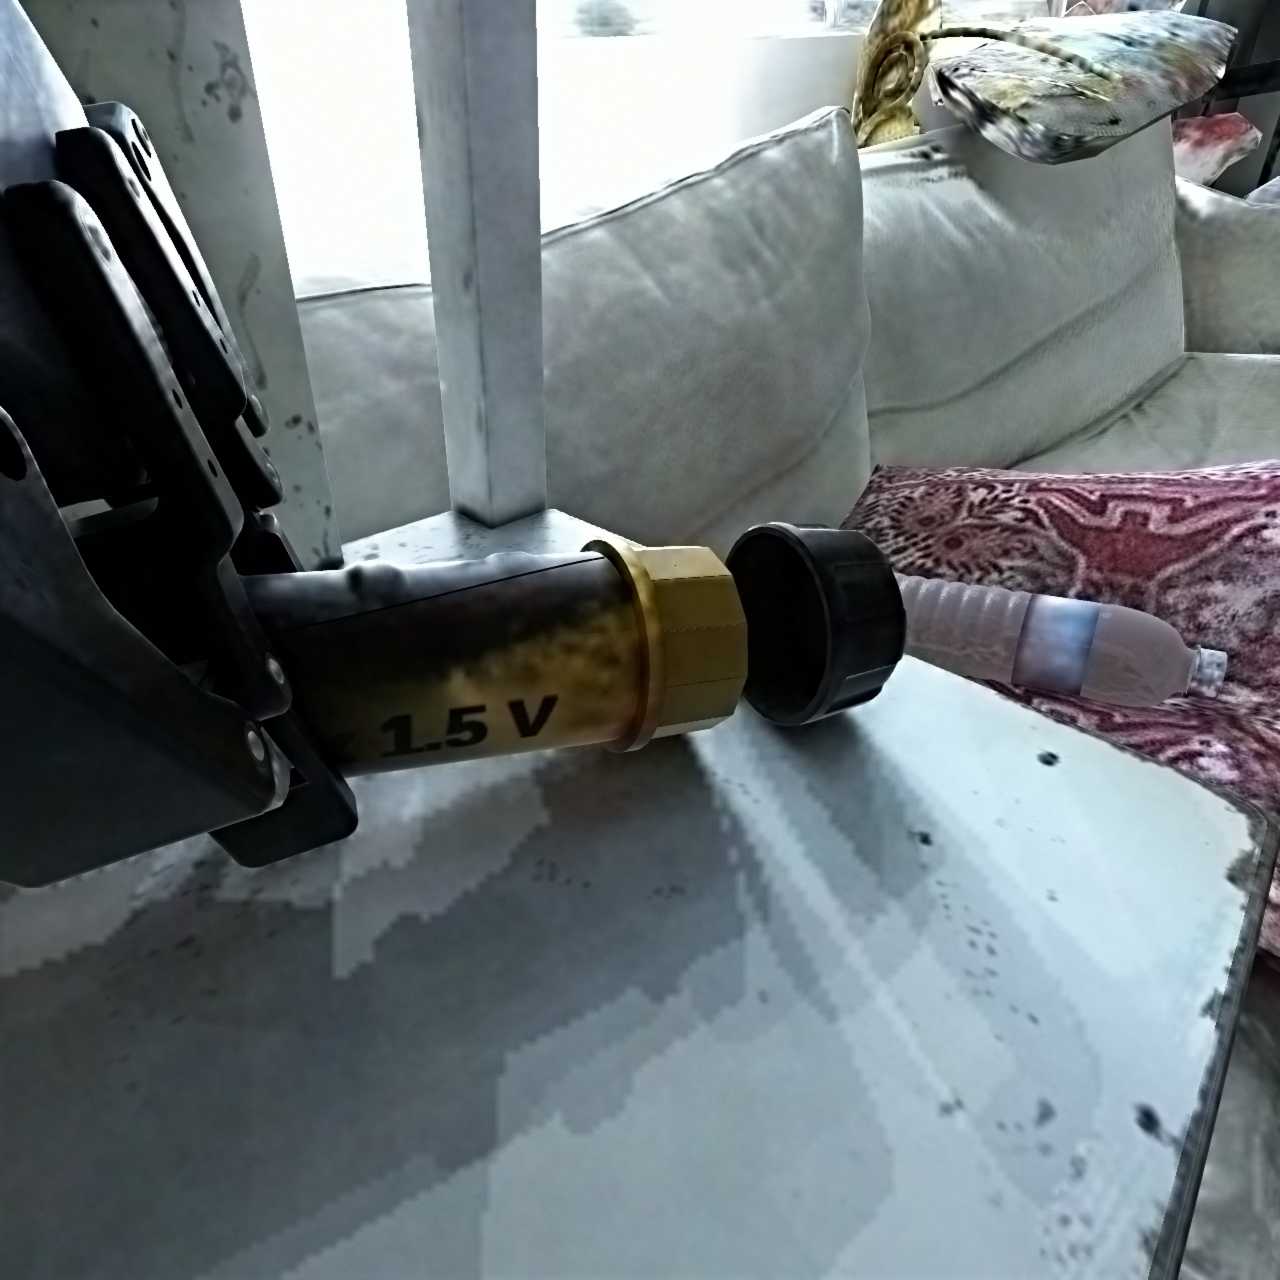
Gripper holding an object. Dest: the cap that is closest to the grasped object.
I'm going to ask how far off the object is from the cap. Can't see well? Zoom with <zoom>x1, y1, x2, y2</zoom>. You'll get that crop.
<zoom>220, 160, 960, 900</zoom>
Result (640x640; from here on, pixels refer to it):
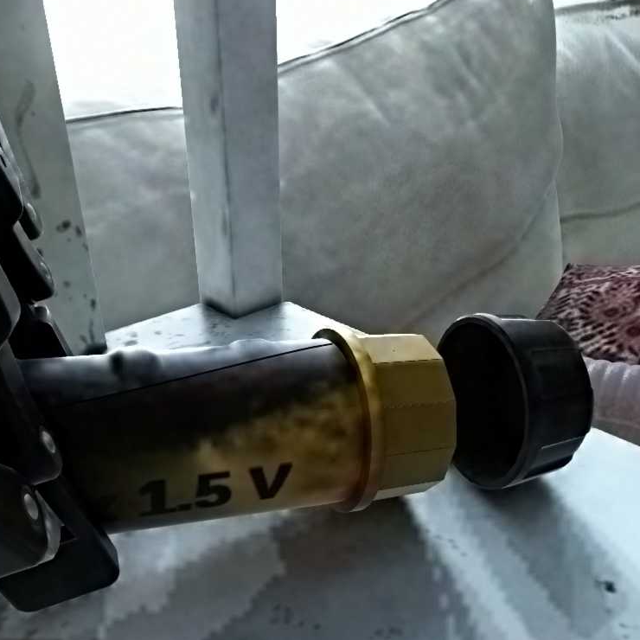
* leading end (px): (412, 412)
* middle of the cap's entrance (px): (474, 403)
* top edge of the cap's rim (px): (461, 323)
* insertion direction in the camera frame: [0.91, -0.14, 0.39]
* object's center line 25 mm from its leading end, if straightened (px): (332, 424)
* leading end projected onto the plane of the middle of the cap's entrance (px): (468, 403)

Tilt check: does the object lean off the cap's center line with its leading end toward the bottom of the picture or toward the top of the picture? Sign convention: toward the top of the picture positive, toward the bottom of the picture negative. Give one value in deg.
-2

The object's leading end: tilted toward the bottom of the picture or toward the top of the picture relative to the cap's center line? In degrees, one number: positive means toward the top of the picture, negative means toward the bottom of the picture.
-2

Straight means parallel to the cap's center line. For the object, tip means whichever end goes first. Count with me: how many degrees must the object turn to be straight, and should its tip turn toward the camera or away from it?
2 degrees, toward the camera.

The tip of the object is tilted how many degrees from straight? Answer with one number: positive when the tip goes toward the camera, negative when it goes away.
-2°

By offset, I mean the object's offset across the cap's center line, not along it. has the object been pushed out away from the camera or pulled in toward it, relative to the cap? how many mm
pushed out away from the camera, 3.2 mm

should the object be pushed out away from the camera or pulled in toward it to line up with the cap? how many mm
pulled in toward the camera, 3.2 mm
